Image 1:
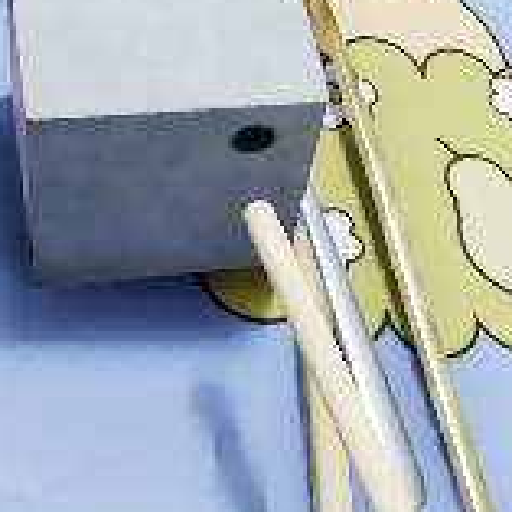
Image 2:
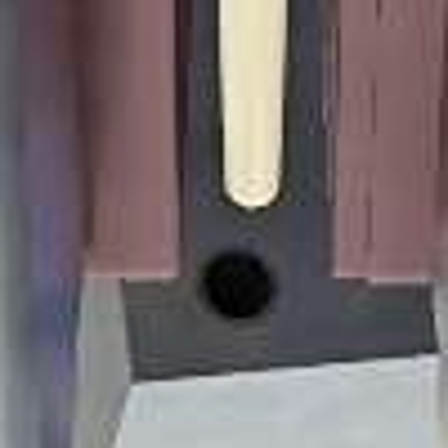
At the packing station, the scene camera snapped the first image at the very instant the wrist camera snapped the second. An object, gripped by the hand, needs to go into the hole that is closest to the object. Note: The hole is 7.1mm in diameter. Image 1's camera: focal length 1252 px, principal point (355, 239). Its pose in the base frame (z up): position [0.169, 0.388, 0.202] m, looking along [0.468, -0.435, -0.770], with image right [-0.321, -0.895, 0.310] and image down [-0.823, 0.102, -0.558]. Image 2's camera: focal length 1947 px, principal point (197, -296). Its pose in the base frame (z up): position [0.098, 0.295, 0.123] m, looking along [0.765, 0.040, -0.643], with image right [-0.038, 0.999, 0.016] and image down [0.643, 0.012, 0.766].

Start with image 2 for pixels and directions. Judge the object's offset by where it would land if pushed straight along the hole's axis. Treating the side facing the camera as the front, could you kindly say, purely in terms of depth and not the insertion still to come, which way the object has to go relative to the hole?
Toward the front
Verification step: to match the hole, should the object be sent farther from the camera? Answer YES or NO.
NO
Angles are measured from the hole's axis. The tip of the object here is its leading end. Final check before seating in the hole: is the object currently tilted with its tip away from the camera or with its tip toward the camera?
It is tilted with its tip 6.3° away from the camera.
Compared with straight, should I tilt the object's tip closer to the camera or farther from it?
Closer to the camera.
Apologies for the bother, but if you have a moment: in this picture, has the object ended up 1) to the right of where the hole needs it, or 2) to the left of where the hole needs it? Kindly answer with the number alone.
2
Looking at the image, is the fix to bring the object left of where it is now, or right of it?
The fix is to bring it right.
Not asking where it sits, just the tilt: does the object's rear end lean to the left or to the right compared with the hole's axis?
Left
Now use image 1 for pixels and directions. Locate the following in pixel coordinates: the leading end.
(255, 209)
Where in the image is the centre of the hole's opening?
(253, 139)
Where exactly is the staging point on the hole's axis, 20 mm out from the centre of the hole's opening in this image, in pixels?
(276, 236)
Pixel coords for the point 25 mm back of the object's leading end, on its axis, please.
(309, 329)
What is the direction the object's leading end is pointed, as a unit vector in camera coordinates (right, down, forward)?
[-0.39, -0.78, 0.48]
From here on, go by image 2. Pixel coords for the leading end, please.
(252, 184)
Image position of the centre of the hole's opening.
(238, 285)
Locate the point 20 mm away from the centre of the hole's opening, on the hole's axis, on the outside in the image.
(271, 198)
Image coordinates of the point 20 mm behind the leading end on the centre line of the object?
(252, 97)
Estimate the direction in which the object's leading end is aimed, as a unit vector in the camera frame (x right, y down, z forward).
[0.02, 0.60, 0.80]
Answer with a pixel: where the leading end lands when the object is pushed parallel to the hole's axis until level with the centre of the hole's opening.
(236, 228)
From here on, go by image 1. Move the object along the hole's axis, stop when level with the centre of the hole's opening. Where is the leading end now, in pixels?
(244, 161)
